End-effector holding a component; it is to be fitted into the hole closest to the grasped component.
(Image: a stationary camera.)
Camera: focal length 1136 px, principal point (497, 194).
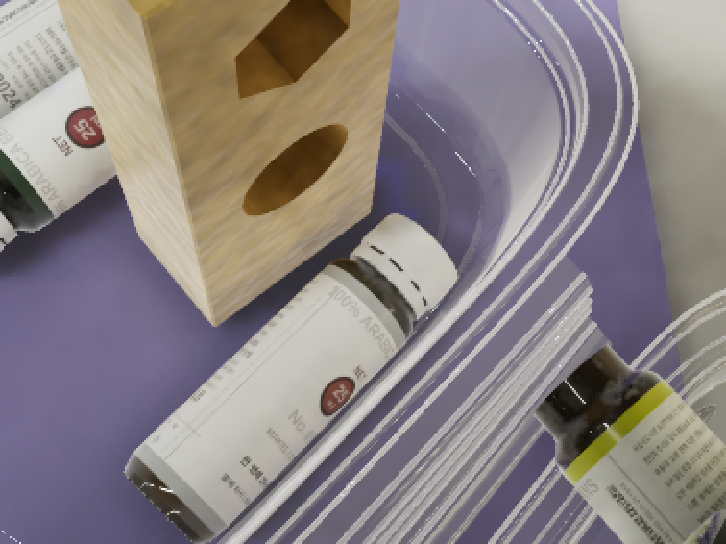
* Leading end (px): (571, 379)
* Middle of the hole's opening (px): (296, 170)
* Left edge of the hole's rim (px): (246, 214)
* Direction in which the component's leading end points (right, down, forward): [-0.66, -0.71, 0.25]
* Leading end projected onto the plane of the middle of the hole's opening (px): (343, 126)
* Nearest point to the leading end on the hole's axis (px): (521, 426)
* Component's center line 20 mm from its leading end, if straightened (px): (648, 466)
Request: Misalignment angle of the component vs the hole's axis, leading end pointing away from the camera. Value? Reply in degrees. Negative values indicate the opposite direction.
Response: 2
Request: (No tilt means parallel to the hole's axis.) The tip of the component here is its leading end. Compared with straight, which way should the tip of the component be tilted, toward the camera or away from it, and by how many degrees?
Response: Toward the camera, 2°
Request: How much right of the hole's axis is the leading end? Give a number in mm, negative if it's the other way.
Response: 12
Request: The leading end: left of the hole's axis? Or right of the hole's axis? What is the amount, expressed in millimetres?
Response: 12 mm right
